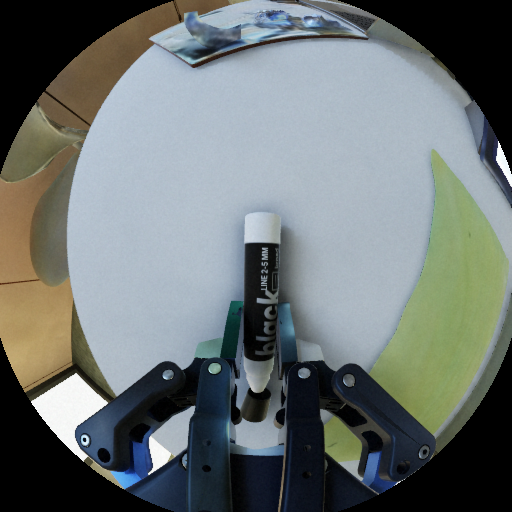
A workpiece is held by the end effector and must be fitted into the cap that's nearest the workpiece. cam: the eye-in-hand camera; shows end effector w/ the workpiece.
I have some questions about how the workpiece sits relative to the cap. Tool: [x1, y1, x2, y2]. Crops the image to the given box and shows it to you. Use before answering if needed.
[220, 330, 320, 430]
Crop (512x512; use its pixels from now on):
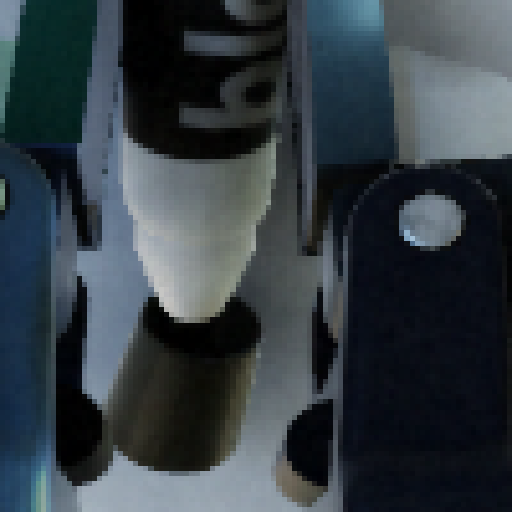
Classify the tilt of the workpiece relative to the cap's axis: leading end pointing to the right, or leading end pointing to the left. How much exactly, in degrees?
right, 9°
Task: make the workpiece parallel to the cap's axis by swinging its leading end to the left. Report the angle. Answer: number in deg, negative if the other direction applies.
9
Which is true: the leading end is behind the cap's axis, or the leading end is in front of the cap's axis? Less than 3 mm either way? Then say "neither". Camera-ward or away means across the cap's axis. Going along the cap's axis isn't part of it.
neither
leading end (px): (192, 301)
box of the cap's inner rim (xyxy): [146, 287, 257, 358]
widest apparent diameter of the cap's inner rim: 114 px
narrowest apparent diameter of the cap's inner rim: 69 px
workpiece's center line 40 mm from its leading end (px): (202, 33)
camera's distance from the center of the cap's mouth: 13.3 cm
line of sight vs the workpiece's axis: 49°
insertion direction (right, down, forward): [-0.19, 0.98, 0.00]
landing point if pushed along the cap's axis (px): (187, 320)
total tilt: 9°
